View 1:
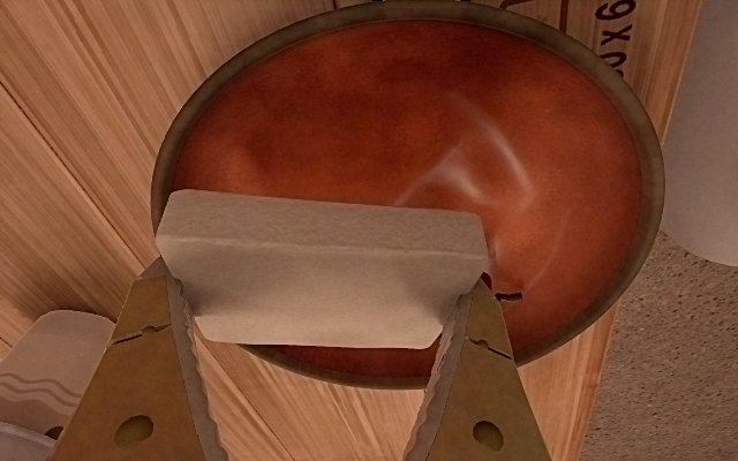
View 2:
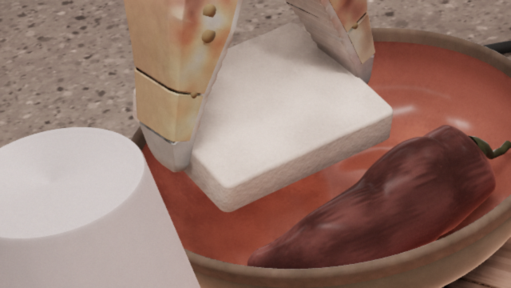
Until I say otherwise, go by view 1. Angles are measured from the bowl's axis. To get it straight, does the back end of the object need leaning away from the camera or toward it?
Toward the camera

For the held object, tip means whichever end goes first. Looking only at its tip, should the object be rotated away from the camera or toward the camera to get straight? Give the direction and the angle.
Away from the camera, 15.6°

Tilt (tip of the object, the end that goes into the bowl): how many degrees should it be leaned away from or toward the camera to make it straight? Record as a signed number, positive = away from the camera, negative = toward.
15.6°

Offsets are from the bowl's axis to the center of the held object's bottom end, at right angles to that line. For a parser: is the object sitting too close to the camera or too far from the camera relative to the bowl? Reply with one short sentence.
It is too close to the camera.

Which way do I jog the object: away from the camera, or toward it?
away

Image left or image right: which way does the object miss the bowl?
Image left

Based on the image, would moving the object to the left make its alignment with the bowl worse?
Yes

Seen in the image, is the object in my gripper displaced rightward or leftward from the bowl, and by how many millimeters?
Leftward, 29 mm

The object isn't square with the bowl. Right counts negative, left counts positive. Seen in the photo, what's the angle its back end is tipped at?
-2.5°
